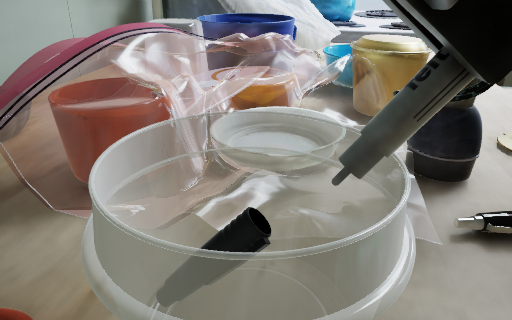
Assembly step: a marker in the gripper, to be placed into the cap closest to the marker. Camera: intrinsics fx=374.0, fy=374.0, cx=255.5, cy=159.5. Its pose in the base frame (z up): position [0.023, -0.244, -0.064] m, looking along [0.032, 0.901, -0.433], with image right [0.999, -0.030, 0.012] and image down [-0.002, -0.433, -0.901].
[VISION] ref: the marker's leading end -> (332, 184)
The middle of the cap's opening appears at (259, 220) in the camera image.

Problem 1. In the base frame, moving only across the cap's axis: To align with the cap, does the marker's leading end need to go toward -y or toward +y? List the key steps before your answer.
Move toward the bottom of the picture ≈ -5.3 mm, along [0.61, -0.49, -0.62]
Move away from the viewer ≈ 5.7 mm, along [0.35, 0.87, -0.34]
y: -5.3 × -0.49 + 5.7 × 0.87 = 7.6 mm
Answer: +y
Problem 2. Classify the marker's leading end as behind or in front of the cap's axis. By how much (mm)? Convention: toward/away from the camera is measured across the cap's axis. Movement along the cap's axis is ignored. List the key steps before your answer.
Leading end at (332, 184), cap at (259, 220)
Gap along the axis ≈ 28.4 mm
Pushed straight in, it lands at (264, 237)
Its miss has a component of 6.7 px toward the viewer
Scale that way ≈ 1.18 px/mm
Offset = 6.7 / 1.18 = 5.7 mm
Answer: 5.7 mm in front
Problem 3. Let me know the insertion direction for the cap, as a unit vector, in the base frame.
[-0.71, 0.01, -0.70]
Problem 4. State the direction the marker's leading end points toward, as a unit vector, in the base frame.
[-0.63, 0.00, -0.78]
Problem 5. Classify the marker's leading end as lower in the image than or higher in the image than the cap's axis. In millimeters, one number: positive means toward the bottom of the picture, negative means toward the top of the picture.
5.3
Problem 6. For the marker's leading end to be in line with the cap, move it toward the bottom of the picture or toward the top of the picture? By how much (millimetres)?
5.3 mm up
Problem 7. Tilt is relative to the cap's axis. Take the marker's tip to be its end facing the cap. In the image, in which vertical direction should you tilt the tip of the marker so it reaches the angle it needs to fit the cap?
Up
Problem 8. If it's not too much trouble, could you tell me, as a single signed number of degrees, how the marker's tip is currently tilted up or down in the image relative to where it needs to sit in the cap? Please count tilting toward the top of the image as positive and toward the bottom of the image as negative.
-6°
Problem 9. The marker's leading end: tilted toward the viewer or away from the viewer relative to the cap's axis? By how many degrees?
3° away
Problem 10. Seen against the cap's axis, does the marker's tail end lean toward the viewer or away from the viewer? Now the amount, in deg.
3° toward
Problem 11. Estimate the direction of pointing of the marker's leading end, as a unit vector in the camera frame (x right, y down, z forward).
[-0.64, 0.70, 0.32]
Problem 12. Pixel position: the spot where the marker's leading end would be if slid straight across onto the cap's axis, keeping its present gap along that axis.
(324, 169)
